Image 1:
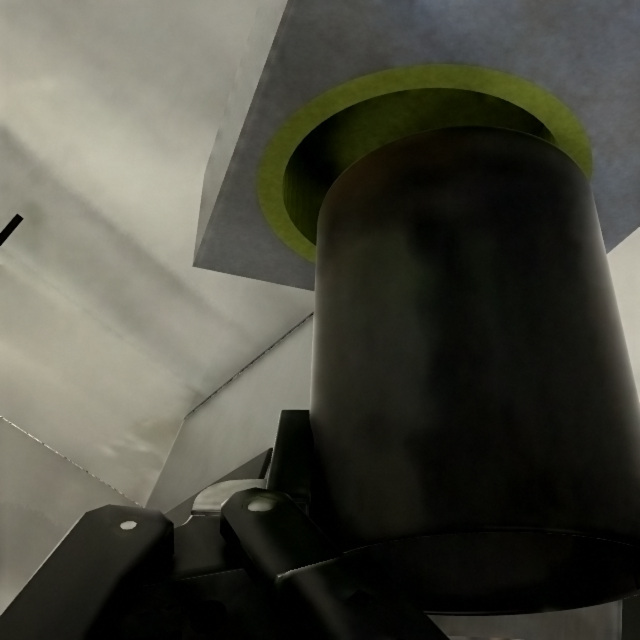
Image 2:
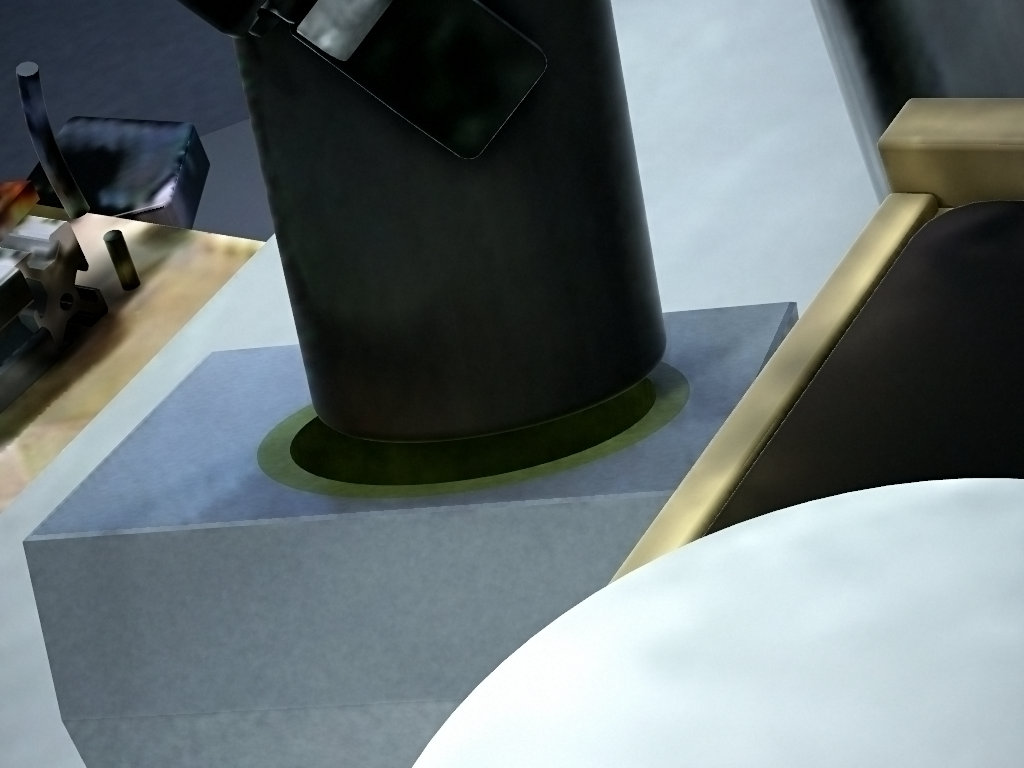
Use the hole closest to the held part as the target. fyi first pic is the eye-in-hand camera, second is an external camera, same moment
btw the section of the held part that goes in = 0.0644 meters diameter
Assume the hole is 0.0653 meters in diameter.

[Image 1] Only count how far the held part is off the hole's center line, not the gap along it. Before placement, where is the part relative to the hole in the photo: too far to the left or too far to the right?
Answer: It's too far to the right.
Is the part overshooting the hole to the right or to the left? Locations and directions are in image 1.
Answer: right
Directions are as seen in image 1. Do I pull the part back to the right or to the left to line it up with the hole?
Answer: left
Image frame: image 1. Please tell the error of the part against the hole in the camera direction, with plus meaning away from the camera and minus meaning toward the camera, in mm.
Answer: +6 mm
